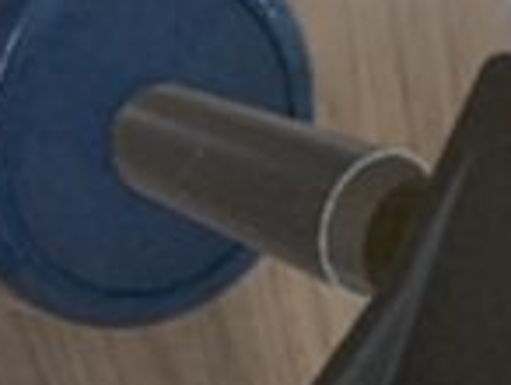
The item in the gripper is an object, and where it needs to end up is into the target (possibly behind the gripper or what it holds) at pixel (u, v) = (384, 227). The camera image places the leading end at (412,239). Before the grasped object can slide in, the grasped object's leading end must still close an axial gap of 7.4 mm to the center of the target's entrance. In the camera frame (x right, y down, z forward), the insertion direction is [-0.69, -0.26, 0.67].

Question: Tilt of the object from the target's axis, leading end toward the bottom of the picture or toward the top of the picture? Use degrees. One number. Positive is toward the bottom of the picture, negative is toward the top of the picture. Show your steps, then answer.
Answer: Leading end at (412,239)
10 mm back along its center line: (475,261)
If it were straight, that would be at (473,263)
The difference has a component of 2.9 px toward the top of the picture
At about 9.2 px/mm, that's 2.9 / 9.2 = 0.3 mm
Its rear end leans asin(0.3 / 10) = 2° that way, so its leading end points toward the bottom of the picture
So: 2

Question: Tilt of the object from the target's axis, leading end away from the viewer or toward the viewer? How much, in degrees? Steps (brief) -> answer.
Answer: If it were straight, the object would be seen about 46° from end-on
It's seen about 46° from end-on
Its rear end leans 46 - 46 = 0°
So: 0°

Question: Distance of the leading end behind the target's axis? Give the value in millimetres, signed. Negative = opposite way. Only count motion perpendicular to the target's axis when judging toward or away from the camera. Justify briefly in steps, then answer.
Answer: Leading end at (412,239), target at (384,227)
Gap along the axis ≈ 7.4 mm
Pushed straight in, it lands at (371,223)
Its miss has a component of 13.0 px toward the viewer
Scale that way ≈ 6.0 px/mm
Offset = 13.0 / 6.0 = 2.2 mm
So: -2.2
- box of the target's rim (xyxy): [326, 155, 437, 297]
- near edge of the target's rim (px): (332,206)
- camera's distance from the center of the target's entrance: 12.9 cm
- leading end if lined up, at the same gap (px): (425,243)
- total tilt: 2°
